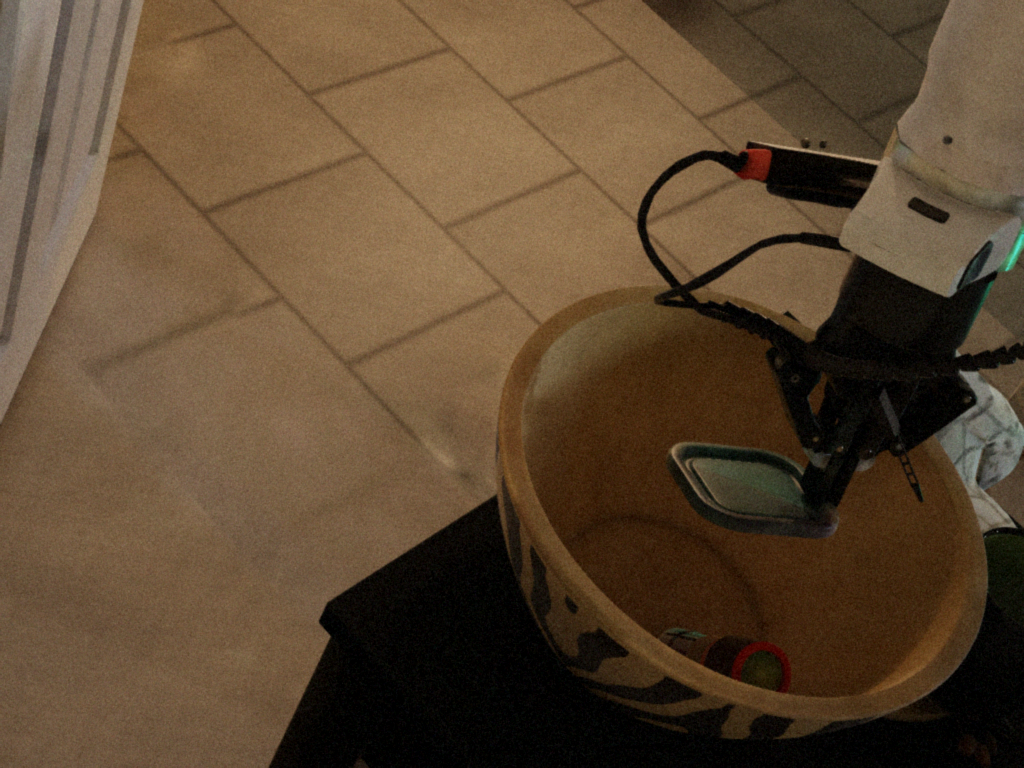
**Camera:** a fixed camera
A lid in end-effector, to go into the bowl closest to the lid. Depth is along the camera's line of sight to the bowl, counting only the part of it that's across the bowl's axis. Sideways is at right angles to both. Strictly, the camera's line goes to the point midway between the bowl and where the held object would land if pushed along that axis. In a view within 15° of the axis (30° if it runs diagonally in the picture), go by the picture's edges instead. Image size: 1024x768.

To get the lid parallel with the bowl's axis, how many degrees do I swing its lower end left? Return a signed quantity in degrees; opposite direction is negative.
15

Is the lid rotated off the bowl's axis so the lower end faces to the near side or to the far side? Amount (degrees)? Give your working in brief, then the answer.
If it were straight, the lid would be seen about 47° from end-on
It's seen about 65° from end-on
Its top leans 65 - 47 = 18° to the far side, so its lower end points to the near side
Answer: near side, 18 degrees

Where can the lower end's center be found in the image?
(749, 493)

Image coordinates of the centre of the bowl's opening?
(708, 541)

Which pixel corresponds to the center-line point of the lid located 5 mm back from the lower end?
(752, 486)

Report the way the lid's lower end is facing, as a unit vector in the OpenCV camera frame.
[-0.24, 0.88, 0.41]

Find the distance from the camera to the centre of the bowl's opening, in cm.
104.0 cm

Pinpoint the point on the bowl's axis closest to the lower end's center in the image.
(744, 492)

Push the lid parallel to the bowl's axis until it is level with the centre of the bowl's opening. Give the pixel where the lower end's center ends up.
(714, 542)
